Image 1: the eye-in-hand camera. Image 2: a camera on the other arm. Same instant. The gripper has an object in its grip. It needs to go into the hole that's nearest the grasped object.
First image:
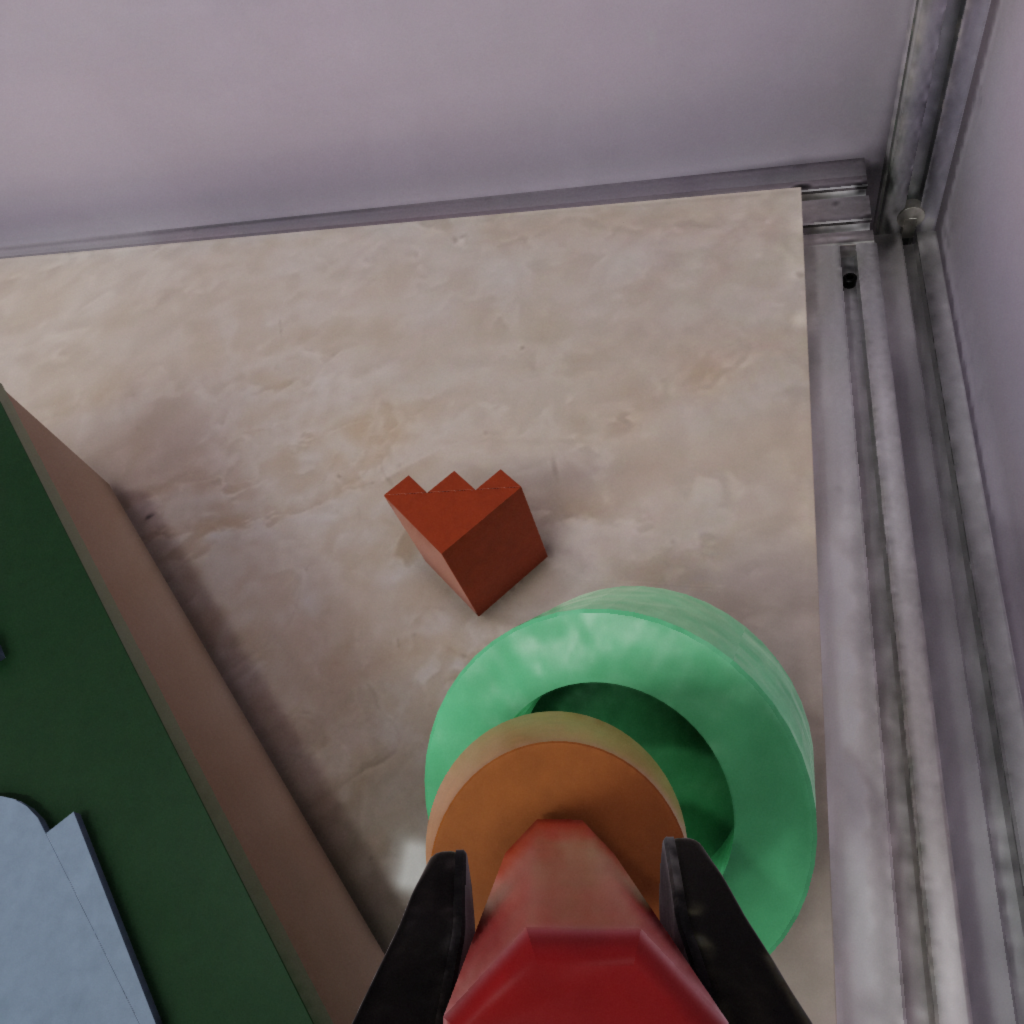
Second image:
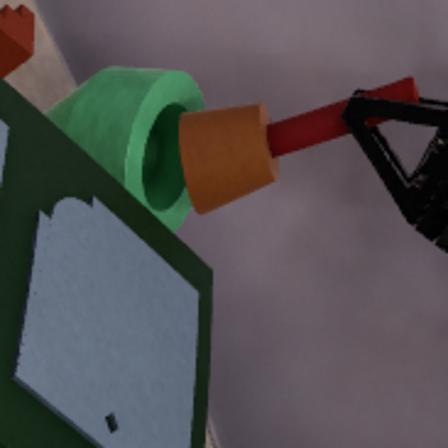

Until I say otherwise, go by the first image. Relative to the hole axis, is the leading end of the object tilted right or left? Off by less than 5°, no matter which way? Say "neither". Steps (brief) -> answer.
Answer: Leading end at (555, 845)
50 mm back along its center line: (559, 876)
If it were straight, that would be at (479, 959)
The difference has a component of 73.4 px right
At about 5.18 px/mm, that's 73.4 / 5.18 = 14.2 mm
Its tail end leans asin(14.2 / 50) = 16° that way, so its leading end points left
So: Left

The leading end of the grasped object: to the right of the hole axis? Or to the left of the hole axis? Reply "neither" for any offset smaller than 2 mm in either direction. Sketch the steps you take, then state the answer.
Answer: Leading end at (555, 845), hole at (604, 807)
Gap along the axis ≈ 22.6 mm
Pushed straight in, it lands at (579, 810)
Its miss has a component of 24.5 px left
Scale that way ≈ 3.65 px/mm
Offset = 24.5 / 3.65 = 6.7 mm
So: Left

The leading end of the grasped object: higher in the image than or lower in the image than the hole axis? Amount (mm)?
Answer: 1.7 mm lower

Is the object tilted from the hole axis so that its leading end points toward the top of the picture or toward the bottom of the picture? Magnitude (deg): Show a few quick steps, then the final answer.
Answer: Leading end at (555, 845)
50 mm back along its center line: (559, 876)
If it were straight, that would be at (479, 959)
The difference has a component of 83.9 px toward the top of the picture
At about 5.29 px/mm, that's 83.9 / 5.29 = 15.9 mm
Its tail end leans asin(15.9 / 50) = 19° that way, so its leading end points toward the bottom of the picture
So: 19° down
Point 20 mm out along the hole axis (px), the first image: (585, 838)
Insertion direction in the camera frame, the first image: [0.34, -0.03, 0.94]
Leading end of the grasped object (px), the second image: (193, 164)
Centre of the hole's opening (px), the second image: (169, 157)
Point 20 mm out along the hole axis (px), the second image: (194, 160)
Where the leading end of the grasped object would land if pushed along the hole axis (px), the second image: (163, 160)
